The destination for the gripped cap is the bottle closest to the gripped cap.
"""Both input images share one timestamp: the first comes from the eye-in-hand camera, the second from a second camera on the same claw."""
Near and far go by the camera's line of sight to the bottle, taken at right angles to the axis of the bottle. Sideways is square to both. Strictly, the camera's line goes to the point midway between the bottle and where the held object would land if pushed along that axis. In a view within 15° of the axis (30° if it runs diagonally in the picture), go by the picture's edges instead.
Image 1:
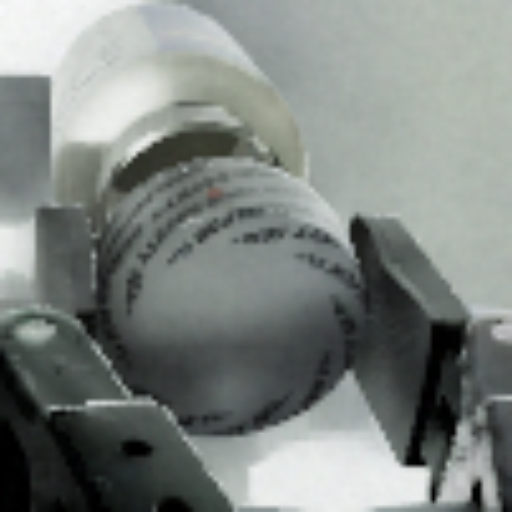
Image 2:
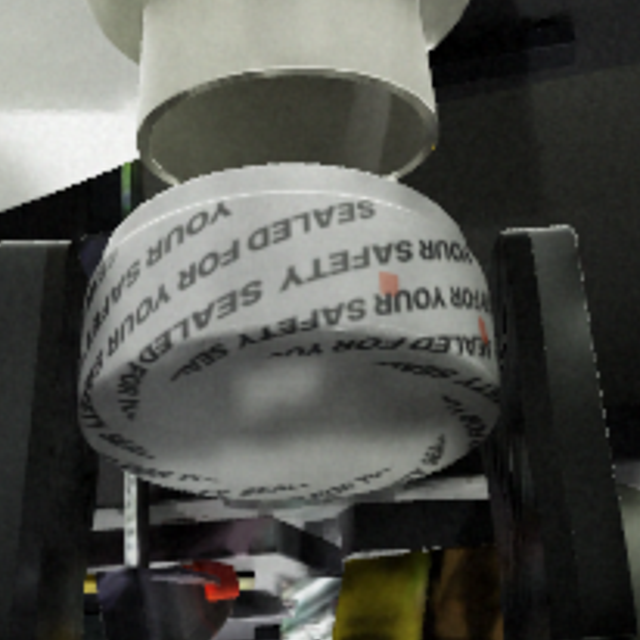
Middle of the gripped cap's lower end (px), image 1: (215, 264)

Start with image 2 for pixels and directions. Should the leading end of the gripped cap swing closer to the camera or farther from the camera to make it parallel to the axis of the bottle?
Closer
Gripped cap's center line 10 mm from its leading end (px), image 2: (289, 359)
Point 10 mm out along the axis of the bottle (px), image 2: (292, 233)
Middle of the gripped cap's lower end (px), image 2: (286, 271)
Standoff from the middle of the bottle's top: 15 mm
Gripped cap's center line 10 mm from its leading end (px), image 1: (224, 302)
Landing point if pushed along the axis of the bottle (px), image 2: (280, 139)
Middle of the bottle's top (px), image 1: (197, 219)

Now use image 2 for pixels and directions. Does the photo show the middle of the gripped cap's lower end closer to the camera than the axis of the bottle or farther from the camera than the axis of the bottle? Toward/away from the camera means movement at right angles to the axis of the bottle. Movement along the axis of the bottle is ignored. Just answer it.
Closer

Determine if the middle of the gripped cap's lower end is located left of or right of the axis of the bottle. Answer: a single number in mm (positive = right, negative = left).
-1
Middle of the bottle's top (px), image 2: (288, 147)
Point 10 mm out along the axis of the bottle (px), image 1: (206, 240)
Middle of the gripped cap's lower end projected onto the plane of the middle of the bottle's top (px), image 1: (201, 230)
